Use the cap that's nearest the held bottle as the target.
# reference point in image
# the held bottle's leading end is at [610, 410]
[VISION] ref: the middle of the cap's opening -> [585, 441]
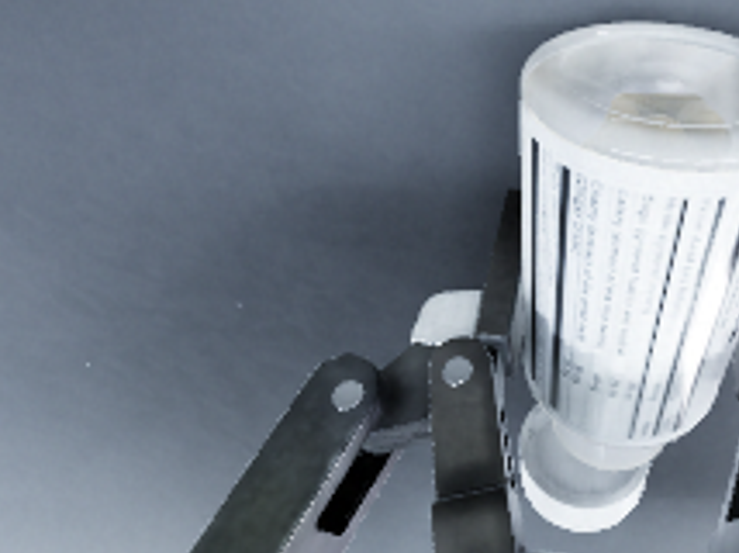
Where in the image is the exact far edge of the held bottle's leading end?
[616, 361]

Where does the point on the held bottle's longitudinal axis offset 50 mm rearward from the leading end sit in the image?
[631, 293]

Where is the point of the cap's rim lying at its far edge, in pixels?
[593, 393]

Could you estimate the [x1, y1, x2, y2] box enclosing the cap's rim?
[527, 392, 642, 500]

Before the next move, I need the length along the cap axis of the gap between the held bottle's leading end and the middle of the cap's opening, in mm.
14.0 mm

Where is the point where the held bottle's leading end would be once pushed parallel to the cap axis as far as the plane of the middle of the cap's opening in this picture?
[606, 438]

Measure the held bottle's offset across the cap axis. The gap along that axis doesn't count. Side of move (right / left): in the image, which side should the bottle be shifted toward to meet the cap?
Left

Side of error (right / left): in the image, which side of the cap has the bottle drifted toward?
Right

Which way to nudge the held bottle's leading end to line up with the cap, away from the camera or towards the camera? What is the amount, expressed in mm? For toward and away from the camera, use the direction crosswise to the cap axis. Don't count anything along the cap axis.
towards, 2.3 mm

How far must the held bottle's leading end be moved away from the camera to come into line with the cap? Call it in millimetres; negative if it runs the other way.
-2.3

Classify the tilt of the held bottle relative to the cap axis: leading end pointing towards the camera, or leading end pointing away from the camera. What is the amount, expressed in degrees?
away, 4°

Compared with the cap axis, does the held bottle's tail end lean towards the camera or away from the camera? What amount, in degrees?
towards, 4°
